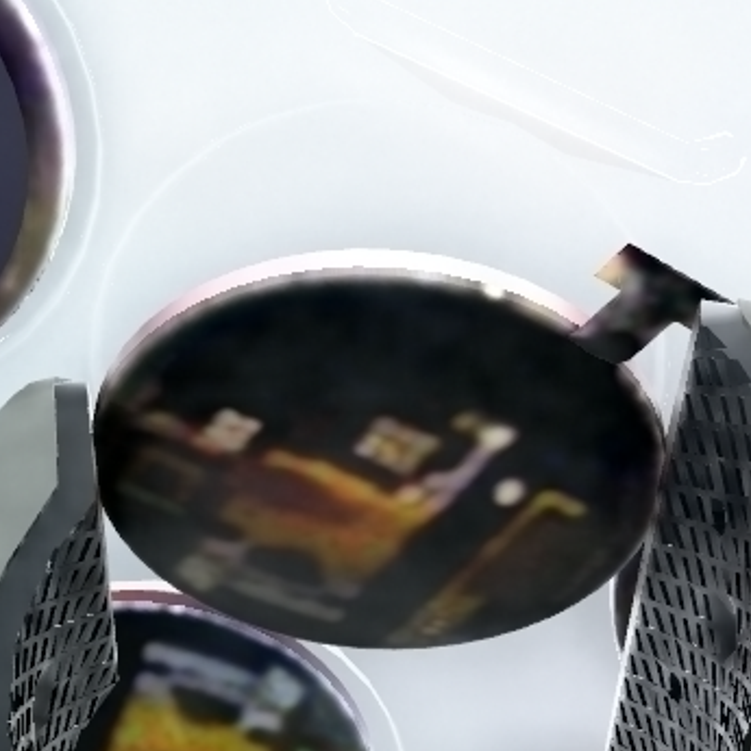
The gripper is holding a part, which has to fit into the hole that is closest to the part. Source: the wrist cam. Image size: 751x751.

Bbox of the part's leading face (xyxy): [94, 244, 664, 622]
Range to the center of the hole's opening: 13.5 cm
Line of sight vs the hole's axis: 27.9°
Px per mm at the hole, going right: 11.8
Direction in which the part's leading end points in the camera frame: [0.04, -0.73, 0.68]

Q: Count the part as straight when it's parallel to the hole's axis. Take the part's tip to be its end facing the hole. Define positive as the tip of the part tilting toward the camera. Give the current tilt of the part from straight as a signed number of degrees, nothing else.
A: 17.9

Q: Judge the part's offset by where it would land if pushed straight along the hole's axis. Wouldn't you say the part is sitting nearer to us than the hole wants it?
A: No

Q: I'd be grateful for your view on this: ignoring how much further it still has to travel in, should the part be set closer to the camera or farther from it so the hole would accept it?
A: closer
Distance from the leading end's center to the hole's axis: 3.0 mm
